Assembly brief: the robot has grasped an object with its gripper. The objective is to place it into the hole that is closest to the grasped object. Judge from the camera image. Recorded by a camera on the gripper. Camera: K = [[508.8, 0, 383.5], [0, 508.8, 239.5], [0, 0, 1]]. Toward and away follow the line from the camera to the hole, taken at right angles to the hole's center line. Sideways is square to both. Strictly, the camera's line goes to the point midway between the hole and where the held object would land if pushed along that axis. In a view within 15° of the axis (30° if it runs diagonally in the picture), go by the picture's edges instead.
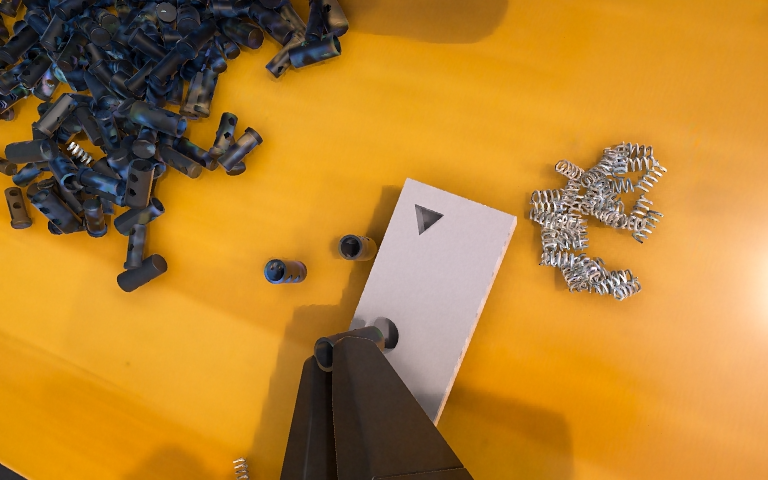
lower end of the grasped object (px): x=373, y=340
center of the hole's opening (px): x=380, y=335
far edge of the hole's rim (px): x=364, y=343
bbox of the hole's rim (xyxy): [362, 316, 398, 354]
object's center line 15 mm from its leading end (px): x=334, y=351
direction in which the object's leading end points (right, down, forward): [0.63, -0.03, 0.77]
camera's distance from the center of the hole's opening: 15.6 cm
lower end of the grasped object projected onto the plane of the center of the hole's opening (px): x=387, y=333
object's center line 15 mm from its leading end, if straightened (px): x=356, y=349
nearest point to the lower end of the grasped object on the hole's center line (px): x=365, y=343
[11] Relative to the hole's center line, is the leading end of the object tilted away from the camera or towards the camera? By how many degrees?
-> towards, 24°
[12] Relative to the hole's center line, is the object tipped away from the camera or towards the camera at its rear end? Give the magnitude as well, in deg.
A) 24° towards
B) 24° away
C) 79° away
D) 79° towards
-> B
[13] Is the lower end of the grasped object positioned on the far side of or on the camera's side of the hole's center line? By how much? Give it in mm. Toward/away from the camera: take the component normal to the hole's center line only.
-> camera's side, 2 mm
